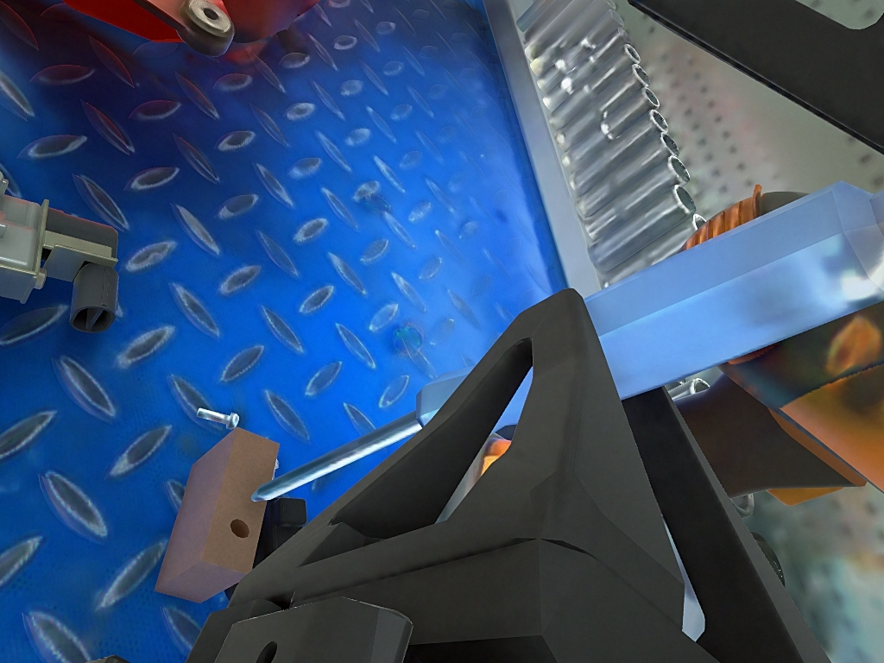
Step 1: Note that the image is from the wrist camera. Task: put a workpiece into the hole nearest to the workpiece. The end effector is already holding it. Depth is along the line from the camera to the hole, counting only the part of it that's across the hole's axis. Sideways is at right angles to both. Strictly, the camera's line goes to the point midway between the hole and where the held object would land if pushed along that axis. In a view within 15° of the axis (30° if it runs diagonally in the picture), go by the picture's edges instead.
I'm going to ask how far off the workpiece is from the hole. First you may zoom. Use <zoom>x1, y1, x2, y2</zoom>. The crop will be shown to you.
<zoom>210, 470, 310, 570</zoom>
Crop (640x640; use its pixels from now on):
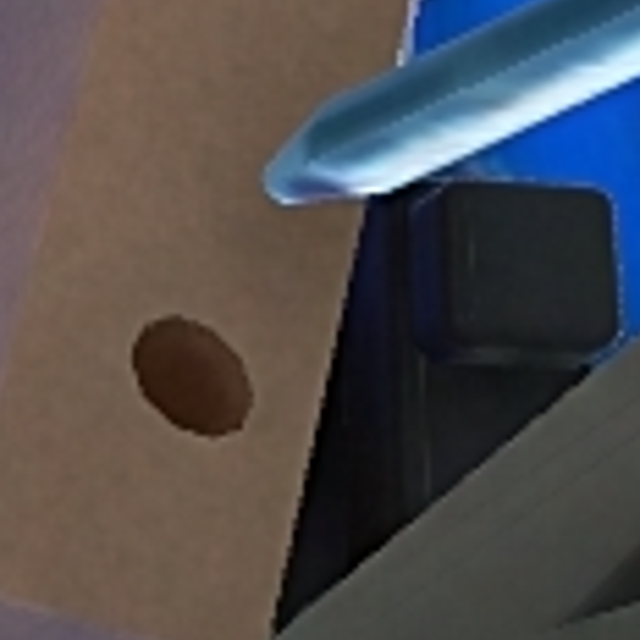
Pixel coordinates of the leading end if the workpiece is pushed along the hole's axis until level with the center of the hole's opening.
[205, 235]
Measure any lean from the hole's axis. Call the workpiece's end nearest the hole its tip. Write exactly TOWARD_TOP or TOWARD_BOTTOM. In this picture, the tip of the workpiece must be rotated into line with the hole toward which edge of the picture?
TOWARD_BOTTOM
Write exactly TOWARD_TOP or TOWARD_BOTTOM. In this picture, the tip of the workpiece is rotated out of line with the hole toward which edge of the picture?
TOWARD_TOP
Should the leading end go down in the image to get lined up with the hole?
Yes
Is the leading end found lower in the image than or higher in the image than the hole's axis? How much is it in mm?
Higher, 5.8 mm
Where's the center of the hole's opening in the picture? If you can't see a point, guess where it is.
[192, 377]
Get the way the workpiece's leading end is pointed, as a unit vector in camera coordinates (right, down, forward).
[-0.66, 0.36, 0.66]
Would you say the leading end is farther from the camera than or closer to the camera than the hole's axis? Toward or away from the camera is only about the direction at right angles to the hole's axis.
Farther
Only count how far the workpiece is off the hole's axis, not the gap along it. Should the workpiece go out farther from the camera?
No
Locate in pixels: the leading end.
[280, 183]
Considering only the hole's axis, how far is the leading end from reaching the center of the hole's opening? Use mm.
8.7 mm
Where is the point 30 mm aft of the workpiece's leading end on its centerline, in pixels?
[587, 54]
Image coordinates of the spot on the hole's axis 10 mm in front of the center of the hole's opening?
[280, 319]
